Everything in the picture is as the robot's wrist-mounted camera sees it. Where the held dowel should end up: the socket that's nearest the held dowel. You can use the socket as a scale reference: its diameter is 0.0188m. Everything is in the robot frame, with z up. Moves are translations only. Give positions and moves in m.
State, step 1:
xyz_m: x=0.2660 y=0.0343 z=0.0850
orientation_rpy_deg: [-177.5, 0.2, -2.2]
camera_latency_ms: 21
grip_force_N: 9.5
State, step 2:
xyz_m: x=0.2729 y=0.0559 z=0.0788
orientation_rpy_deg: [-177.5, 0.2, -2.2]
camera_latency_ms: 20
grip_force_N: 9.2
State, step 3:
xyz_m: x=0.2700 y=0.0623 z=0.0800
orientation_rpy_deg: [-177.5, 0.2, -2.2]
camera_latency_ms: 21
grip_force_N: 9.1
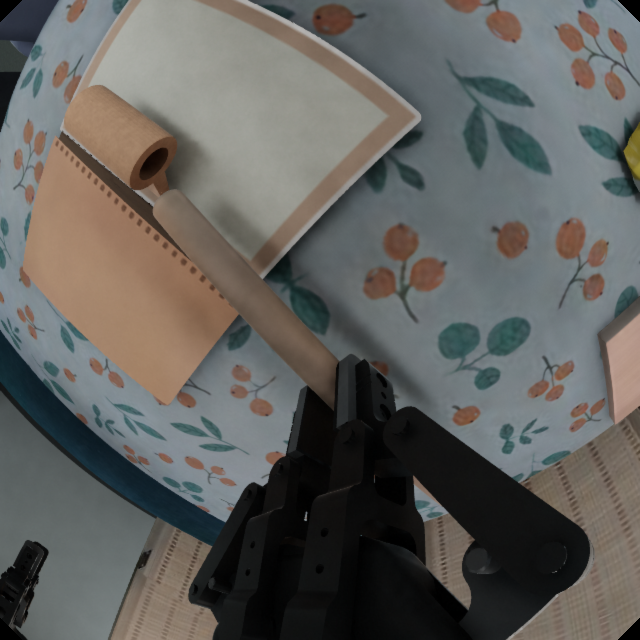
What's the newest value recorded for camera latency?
21 ms
